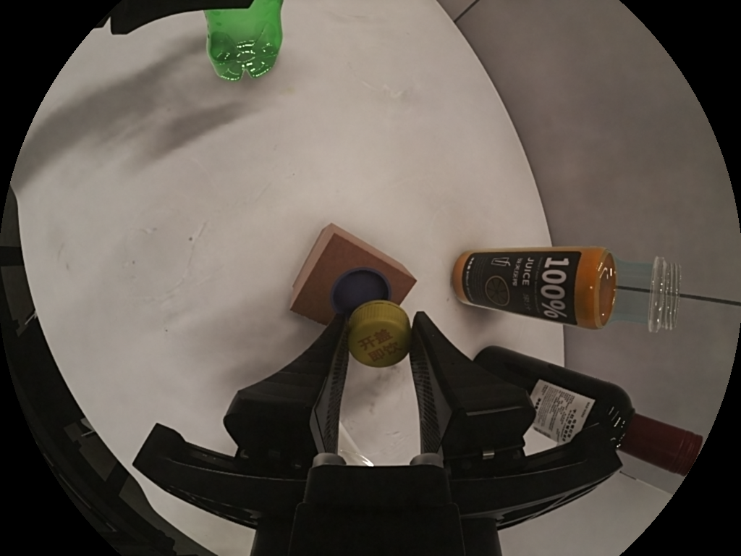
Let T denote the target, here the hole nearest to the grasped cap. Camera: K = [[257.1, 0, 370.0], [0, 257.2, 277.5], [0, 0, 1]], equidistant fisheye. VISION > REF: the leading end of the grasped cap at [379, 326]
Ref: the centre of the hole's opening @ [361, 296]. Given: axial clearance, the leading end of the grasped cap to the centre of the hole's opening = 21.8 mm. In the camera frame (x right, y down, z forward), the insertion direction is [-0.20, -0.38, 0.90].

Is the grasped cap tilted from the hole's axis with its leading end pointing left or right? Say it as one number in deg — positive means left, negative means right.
-12

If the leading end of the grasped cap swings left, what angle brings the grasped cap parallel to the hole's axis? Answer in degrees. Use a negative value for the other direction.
12

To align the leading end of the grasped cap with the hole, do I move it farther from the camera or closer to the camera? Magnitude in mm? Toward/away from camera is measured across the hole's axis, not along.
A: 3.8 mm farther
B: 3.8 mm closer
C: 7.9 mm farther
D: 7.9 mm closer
D

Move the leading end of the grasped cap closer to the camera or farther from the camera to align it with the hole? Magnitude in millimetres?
closer, 7.9 mm

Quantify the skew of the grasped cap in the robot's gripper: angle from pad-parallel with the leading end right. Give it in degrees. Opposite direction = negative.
0

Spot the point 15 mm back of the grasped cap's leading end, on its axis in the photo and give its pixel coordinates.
[379, 345]

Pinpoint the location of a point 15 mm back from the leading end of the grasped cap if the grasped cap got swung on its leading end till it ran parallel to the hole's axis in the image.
[386, 344]

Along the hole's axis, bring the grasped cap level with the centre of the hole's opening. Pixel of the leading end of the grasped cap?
[370, 305]

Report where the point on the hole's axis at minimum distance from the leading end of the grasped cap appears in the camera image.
[368, 316]

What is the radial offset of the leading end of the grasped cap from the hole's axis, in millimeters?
8.5 mm

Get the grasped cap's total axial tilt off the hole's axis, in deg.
13 degrees
